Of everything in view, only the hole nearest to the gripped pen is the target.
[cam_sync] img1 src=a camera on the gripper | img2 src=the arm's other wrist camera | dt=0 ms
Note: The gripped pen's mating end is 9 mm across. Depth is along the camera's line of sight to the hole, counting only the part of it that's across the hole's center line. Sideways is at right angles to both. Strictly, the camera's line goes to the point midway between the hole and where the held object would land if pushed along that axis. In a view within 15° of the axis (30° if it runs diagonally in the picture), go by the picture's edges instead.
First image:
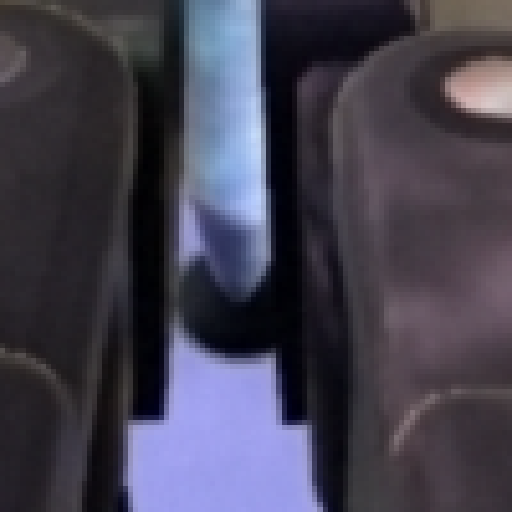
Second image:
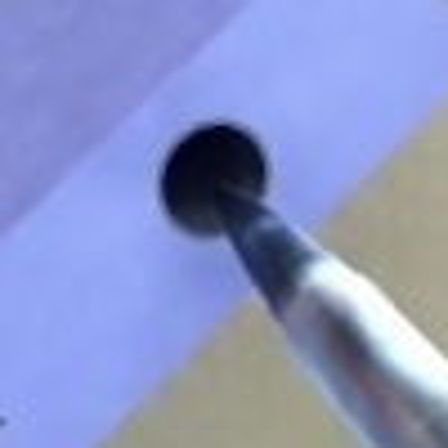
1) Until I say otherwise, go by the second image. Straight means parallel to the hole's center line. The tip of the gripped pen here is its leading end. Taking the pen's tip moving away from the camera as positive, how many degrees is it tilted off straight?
3°
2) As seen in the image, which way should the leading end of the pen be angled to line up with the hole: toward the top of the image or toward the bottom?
bottom
